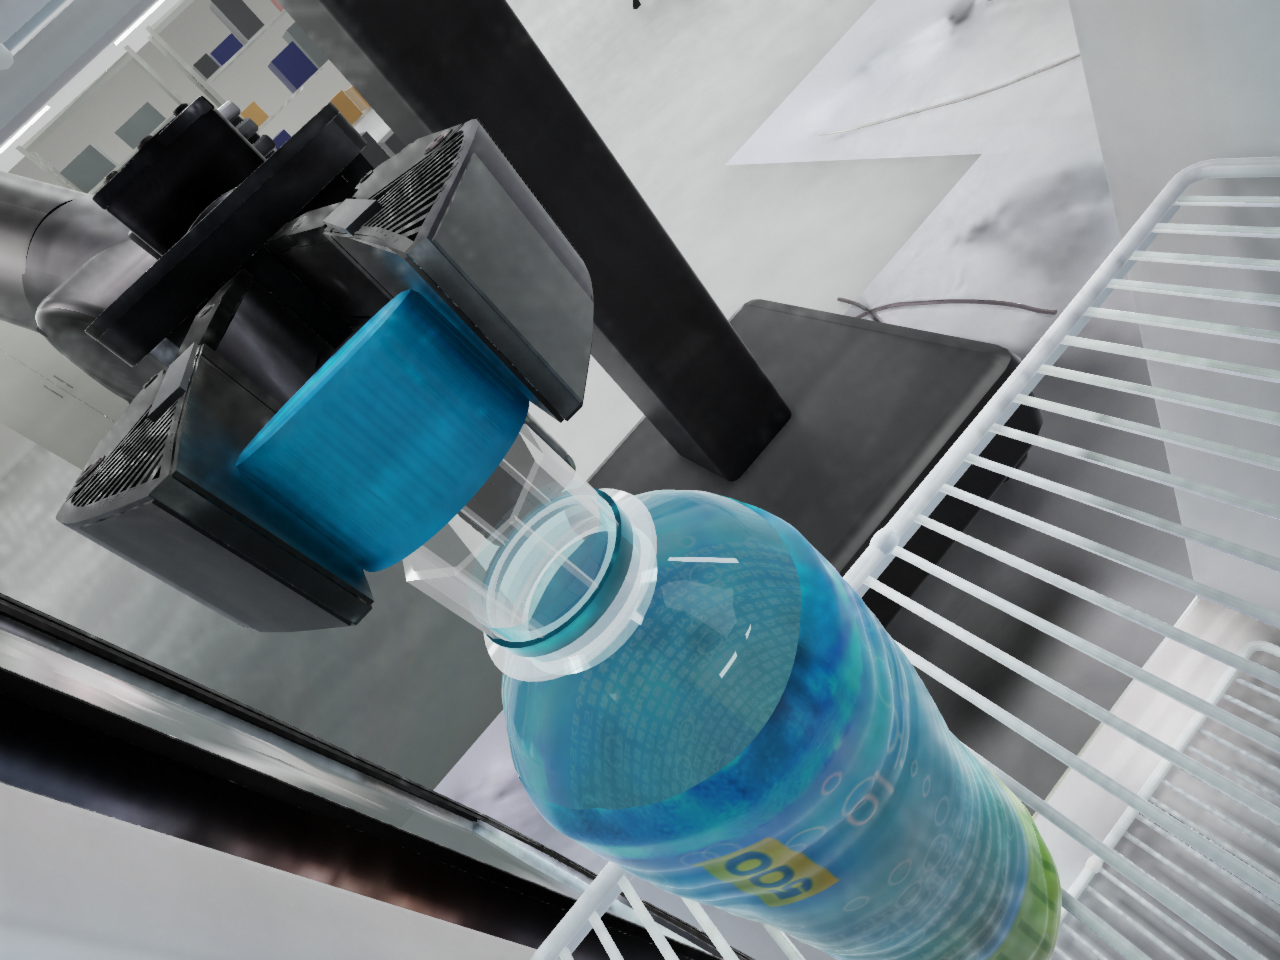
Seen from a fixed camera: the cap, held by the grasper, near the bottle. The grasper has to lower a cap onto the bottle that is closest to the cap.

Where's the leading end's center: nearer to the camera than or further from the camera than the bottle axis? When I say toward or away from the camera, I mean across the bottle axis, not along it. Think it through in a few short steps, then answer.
Leading end at (445, 477), bottle at (467, 499)
Gap along the axis ≈ 2.8 mm
Pushed straight on, it lands at (460, 489)
Its miss has a component of 11.8 px further from the camera
Scale that way ≈ 3.37 px/mm
Offset = 11.8 / 3.37 = 3.5 mm
Answer: further
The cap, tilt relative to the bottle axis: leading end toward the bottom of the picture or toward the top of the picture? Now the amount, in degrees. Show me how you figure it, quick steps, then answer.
Leading end at (445, 477)
20 mm back along its center line: (324, 372)
If it were straight, that would be at (324, 379)
The difference has a component of 5.9 px toward the top of the picture
At about 8.38 px/mm, that's 5.9 / 8.38 = 0.7 mm
Its rear end leans asin(0.7 / 20) = 2° that way, so its leading end points toward the bottom of the picture
Answer: down, 2°
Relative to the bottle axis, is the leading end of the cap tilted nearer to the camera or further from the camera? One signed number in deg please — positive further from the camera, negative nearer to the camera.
-11
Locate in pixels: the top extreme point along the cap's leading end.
(524, 392)
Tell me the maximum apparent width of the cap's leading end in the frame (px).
240 px
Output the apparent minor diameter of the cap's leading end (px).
59 px
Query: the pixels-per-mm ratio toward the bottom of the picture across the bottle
7.6
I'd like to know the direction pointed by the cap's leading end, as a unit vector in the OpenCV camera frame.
[0.63, 0.65, 0.42]
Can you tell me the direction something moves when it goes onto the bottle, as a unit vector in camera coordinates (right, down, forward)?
[0.56, 0.58, 0.59]
